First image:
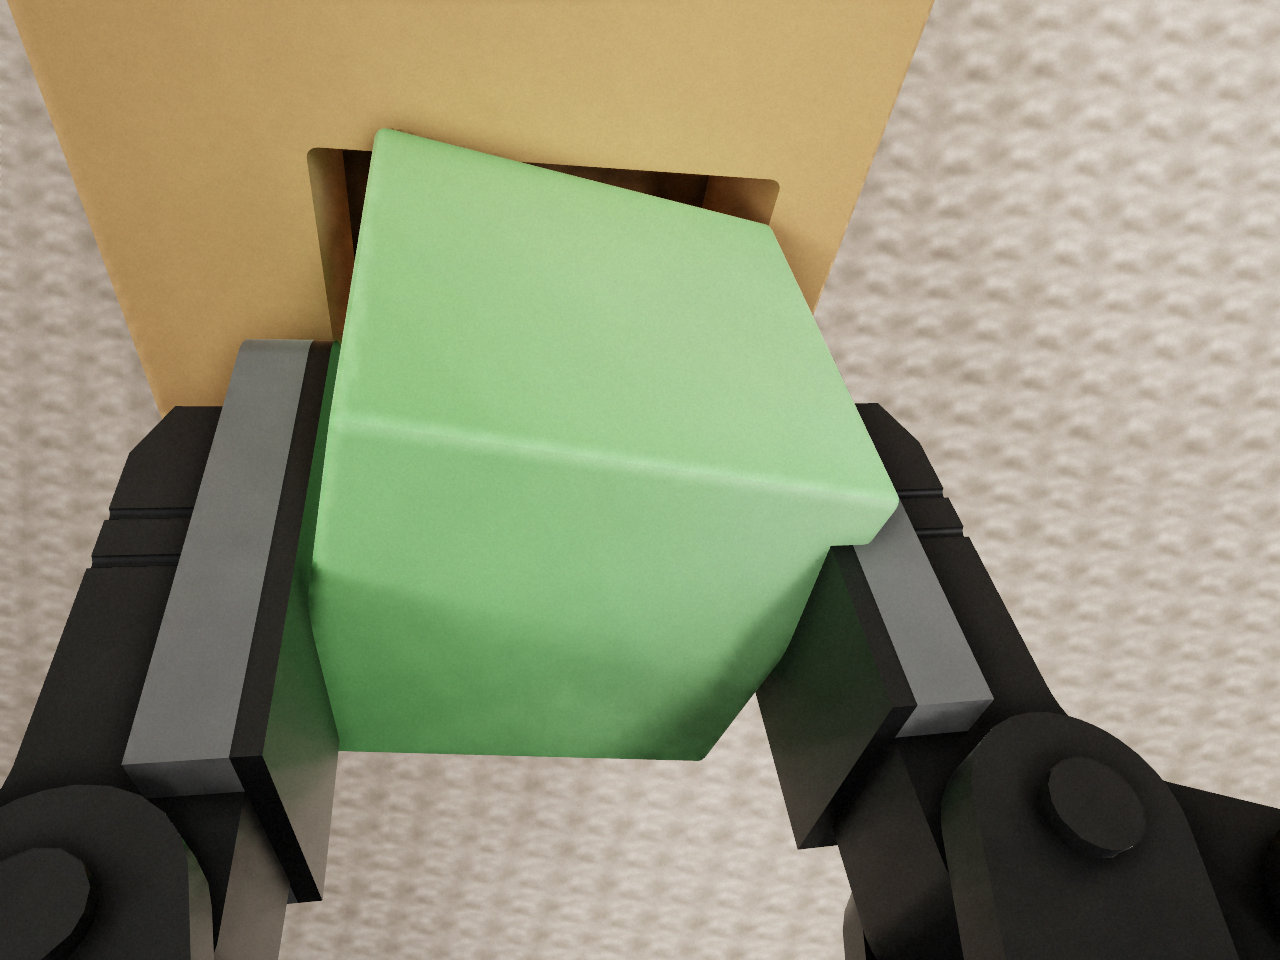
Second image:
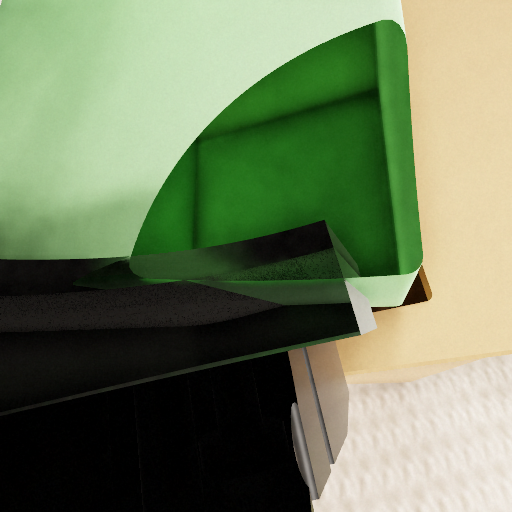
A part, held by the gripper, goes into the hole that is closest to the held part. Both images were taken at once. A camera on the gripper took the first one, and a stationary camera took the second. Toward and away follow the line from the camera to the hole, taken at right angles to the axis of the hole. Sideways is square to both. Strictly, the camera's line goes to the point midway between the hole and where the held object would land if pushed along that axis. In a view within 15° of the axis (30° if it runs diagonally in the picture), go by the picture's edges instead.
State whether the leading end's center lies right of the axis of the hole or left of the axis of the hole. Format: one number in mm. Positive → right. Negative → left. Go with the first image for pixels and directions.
0
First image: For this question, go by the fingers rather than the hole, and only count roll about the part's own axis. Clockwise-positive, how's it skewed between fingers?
+12.0°
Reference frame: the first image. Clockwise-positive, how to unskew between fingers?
-12.0°
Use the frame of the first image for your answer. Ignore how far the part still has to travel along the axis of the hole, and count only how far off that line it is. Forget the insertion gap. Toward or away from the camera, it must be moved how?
Away from the camera
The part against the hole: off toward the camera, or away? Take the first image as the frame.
toward the camera
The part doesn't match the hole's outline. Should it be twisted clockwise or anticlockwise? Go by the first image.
anticlockwise
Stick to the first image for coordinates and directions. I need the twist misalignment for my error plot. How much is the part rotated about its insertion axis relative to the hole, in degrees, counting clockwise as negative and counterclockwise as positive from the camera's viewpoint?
-10.6°
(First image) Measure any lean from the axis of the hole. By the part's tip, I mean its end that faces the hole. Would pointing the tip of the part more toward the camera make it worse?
No
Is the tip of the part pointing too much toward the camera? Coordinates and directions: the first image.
No
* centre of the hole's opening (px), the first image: [540, 345]
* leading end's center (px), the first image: [539, 340]
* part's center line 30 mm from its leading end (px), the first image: [562, 574]
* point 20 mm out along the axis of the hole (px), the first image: [554, 494]
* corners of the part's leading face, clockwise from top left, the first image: [376, 121], [773, 223], [648, 485], [335, 442]
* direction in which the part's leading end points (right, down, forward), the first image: [-0.14, -0.71, 0.69]
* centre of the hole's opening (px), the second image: [273, 215]
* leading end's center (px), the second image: [279, 206]
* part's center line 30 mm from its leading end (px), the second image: [169, 89]
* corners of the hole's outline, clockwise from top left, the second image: [176, 166], [354, 71], [434, 299], [198, 348]
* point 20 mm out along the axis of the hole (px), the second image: [207, 170]
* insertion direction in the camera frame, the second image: [0.46, 0.18, 0.87]
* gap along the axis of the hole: 2 mm
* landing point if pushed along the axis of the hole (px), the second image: [283, 209]
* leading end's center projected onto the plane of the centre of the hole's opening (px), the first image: [538, 328]
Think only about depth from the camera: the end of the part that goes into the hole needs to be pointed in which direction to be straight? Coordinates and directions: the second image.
Toward the camera
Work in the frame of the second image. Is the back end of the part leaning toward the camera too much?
Yes
